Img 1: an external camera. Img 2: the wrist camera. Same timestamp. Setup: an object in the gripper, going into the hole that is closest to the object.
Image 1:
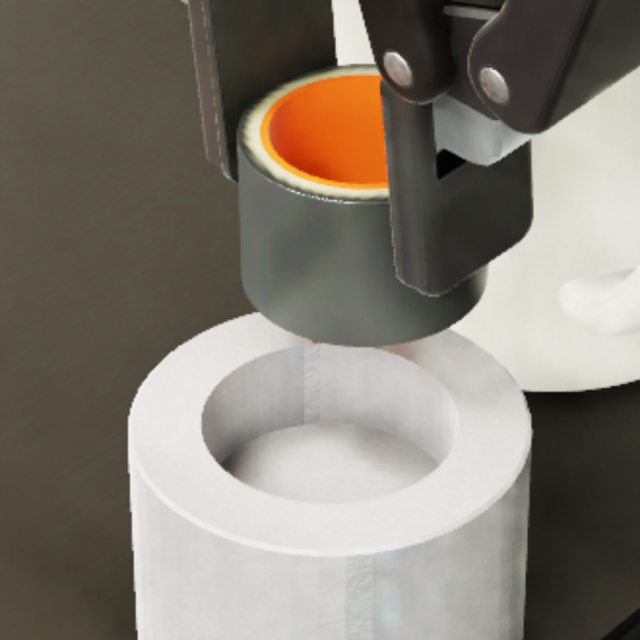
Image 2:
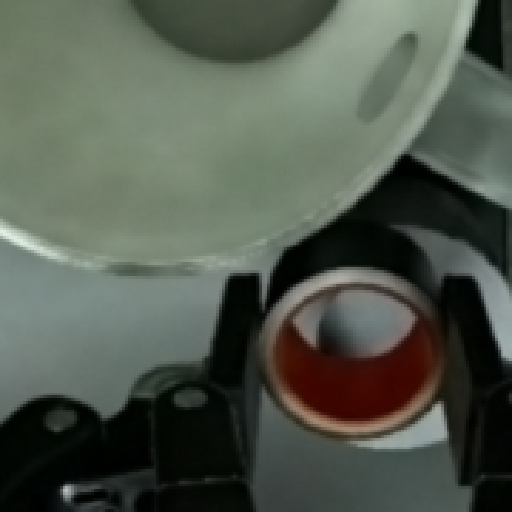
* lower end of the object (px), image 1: (364, 274)
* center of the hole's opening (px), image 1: (329, 421)
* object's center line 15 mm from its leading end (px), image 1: (364, 189)
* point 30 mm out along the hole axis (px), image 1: (329, 251)
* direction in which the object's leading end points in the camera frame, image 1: [0.02, 0.80, 0.60]
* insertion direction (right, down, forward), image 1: [0.01, 0.80, 0.60]
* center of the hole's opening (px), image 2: (396, 345)
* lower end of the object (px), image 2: (354, 300)
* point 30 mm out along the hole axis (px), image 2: (407, 414)
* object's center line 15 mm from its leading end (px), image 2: (355, 333)
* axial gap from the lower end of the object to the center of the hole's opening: 12 mm
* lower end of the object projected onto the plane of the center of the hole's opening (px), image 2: (353, 278)
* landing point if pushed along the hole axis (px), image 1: (364, 342)
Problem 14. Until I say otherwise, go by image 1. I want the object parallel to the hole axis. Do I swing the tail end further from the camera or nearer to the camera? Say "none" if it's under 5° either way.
none
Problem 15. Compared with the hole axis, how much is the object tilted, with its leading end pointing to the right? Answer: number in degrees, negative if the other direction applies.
0
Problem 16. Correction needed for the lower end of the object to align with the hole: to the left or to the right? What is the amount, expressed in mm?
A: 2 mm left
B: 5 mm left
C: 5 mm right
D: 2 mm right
B
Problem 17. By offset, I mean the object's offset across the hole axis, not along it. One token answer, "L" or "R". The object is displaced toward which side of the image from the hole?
R
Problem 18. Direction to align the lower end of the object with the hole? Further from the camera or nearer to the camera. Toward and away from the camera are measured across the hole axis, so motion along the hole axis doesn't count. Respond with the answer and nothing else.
nearer
